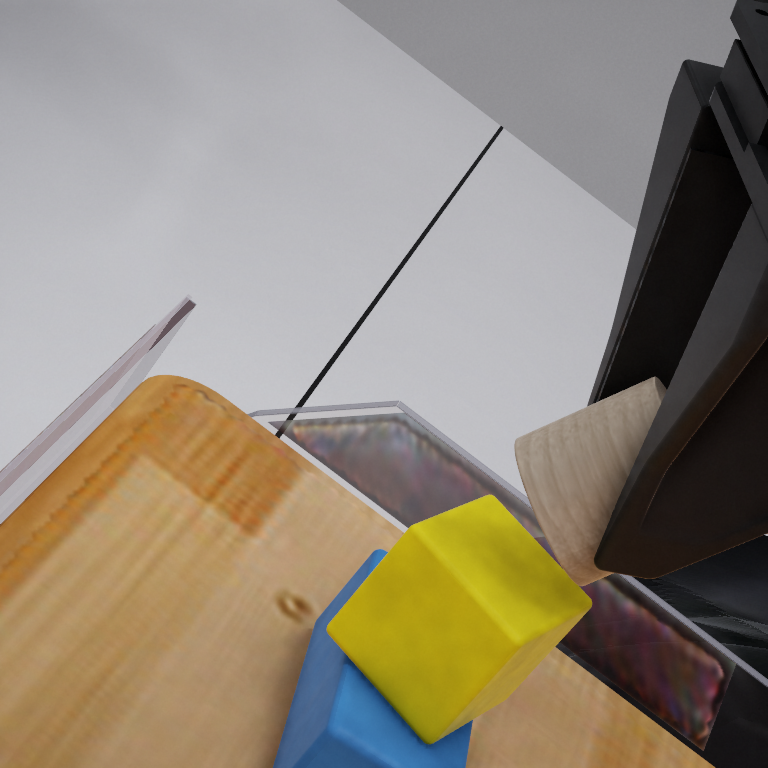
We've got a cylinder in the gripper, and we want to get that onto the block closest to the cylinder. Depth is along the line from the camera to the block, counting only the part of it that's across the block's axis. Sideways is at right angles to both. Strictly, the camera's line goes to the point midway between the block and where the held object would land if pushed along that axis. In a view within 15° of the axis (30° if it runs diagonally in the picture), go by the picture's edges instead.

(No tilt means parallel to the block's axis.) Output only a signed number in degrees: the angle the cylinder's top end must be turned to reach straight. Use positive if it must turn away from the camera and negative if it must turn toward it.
-15.6
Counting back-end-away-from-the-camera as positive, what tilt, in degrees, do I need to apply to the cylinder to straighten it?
-15.6 degrees
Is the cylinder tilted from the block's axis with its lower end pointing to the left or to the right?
left
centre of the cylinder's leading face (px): (548, 512)
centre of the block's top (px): (506, 563)
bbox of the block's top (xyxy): [410, 490, 598, 644]
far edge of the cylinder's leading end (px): (554, 493)
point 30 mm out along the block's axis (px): (600, 456)
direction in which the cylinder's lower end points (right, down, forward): [-0.89, 0.41, 0.22]
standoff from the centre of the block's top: 14.0 mm
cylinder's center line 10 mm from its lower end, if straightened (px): (580, 476)
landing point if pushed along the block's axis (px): (506, 560)
